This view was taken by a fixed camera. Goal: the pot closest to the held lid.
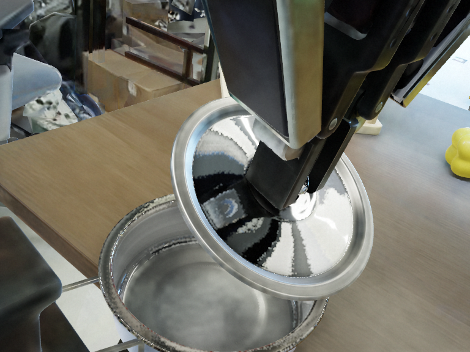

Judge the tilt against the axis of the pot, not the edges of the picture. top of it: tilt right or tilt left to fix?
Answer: left
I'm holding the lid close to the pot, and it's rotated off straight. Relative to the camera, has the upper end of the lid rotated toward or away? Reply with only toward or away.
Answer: toward
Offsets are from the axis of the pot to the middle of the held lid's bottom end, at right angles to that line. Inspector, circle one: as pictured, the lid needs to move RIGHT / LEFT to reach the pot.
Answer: Left
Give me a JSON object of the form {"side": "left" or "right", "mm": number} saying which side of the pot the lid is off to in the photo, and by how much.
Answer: {"side": "right", "mm": 19}
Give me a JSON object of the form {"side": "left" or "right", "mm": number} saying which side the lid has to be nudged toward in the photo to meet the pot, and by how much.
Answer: {"side": "left", "mm": 19}
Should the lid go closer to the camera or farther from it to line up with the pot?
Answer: Closer
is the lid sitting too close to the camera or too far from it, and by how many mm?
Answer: too far from the camera, 19 mm
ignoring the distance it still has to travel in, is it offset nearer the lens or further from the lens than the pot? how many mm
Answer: further from the lens, 19 mm
